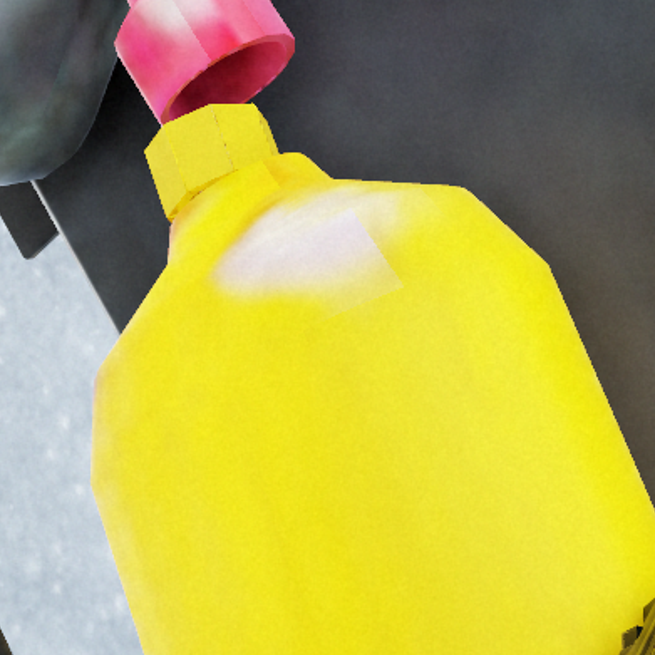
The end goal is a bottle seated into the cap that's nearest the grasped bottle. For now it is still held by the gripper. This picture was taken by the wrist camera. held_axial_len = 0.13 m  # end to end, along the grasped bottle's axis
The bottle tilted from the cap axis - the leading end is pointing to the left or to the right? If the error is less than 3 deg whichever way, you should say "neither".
right
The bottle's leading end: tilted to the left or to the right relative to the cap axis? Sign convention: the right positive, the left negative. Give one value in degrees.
+10.1
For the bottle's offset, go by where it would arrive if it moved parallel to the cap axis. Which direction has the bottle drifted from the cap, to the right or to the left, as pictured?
It has drifted to the left.
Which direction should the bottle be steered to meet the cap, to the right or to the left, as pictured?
It should be steered to the right.
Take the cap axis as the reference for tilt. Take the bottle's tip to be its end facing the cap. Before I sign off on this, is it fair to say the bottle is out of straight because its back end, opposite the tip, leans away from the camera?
No
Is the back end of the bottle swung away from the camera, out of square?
No
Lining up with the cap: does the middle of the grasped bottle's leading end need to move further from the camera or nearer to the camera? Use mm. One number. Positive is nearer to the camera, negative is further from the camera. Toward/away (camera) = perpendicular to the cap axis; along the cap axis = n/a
-2.7
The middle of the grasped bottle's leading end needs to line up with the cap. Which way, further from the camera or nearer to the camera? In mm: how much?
2.7 mm further
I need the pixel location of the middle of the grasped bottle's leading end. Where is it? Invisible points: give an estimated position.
(206, 136)
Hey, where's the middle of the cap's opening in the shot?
(227, 82)
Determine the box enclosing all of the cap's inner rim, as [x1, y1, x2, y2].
[167, 41, 285, 121]
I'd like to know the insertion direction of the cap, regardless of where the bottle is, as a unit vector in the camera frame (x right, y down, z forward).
[-0.52, -0.84, 0.16]
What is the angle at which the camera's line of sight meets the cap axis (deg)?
71.0
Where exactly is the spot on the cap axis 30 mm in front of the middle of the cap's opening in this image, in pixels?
(353, 288)
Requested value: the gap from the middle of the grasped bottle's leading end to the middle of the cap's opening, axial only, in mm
5.3
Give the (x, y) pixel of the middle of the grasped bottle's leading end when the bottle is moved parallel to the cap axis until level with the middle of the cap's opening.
(184, 100)
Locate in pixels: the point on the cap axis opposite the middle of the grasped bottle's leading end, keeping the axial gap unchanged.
(249, 118)
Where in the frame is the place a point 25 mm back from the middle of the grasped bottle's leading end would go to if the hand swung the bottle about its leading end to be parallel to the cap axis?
(312, 312)
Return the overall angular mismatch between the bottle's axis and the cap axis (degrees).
14.2
